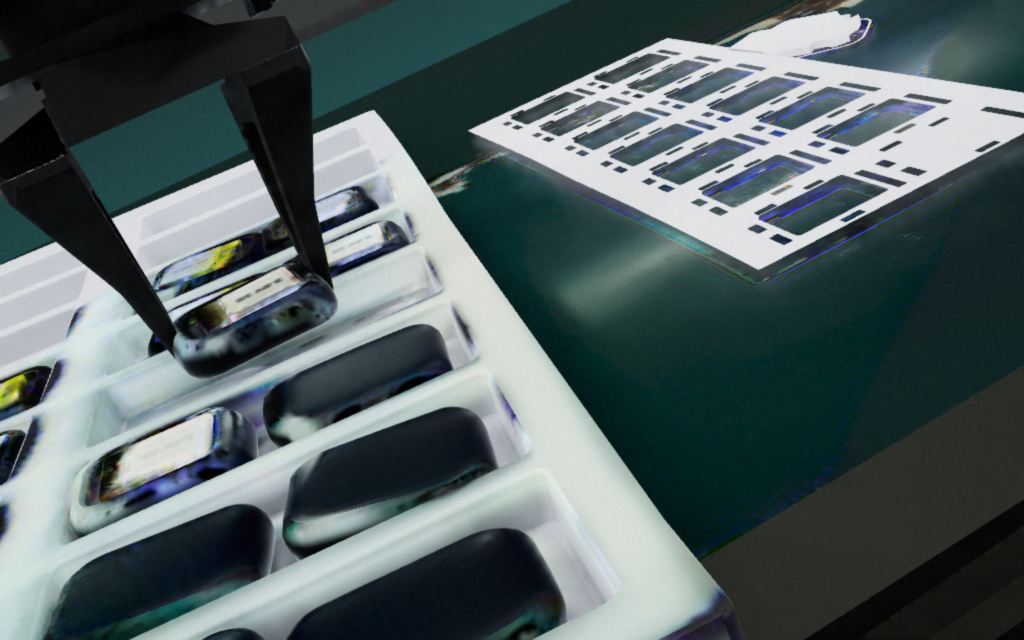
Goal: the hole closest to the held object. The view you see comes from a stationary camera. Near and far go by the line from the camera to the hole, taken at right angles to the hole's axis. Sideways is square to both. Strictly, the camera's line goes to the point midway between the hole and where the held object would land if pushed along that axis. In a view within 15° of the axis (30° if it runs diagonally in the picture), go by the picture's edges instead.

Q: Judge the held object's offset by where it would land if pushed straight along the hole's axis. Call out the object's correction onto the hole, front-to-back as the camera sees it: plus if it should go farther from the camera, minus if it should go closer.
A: +3.7 mm
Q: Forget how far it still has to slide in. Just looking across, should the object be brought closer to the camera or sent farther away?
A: farther away
